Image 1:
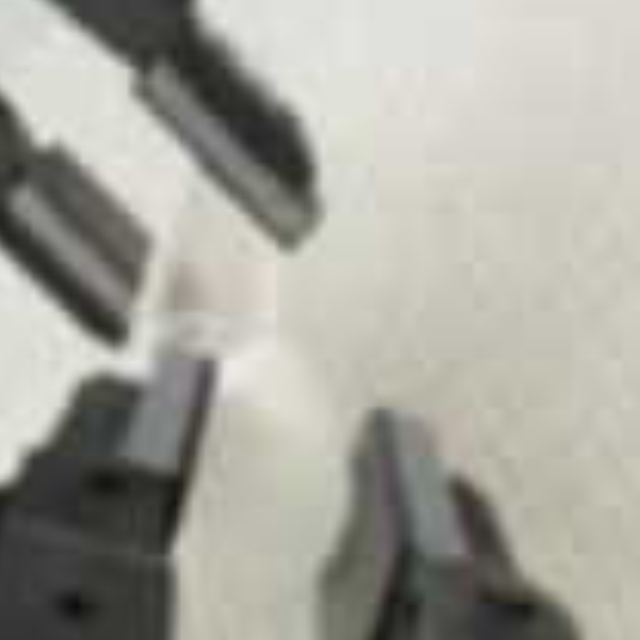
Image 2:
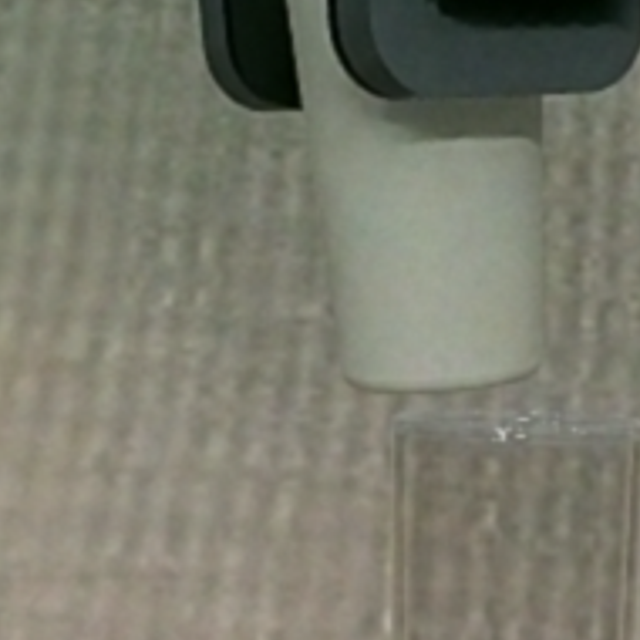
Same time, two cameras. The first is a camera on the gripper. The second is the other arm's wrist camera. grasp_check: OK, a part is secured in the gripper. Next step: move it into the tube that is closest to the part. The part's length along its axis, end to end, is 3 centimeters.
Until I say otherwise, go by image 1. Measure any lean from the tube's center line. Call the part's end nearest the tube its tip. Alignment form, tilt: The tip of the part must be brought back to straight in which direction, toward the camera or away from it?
The tip must be brought back 7.3° toward the camera.

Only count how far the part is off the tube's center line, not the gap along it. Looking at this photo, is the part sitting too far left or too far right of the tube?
It's sitting too far right.

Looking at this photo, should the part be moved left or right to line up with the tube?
It should be moved left.

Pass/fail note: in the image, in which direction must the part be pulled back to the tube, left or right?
Left
